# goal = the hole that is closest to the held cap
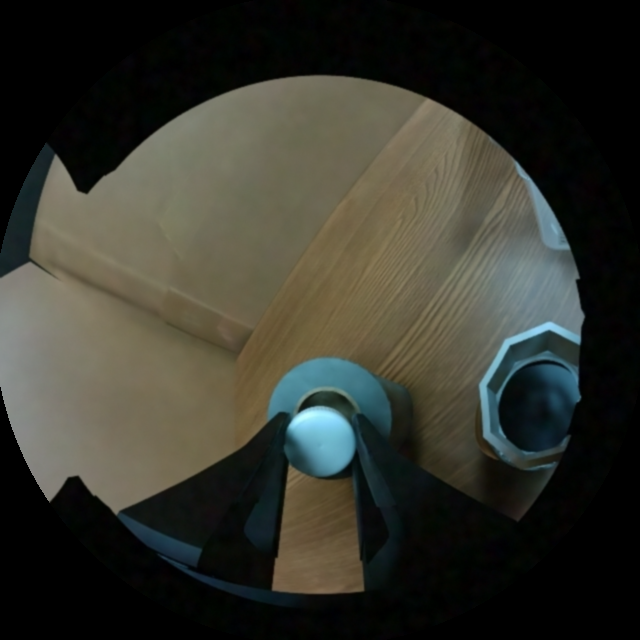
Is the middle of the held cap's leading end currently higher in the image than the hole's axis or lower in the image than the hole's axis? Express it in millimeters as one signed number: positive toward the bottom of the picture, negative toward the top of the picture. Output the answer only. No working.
7

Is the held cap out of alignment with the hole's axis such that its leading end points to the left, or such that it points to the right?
Left

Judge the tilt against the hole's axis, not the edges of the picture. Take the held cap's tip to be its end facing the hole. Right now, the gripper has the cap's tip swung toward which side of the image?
Left
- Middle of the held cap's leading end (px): [320, 437]
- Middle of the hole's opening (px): [326, 420]
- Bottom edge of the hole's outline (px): [326, 450]
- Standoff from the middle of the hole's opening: 11 mm
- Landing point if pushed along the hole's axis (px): [325, 433]
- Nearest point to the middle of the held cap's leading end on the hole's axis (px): [321, 424]
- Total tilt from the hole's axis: 14°
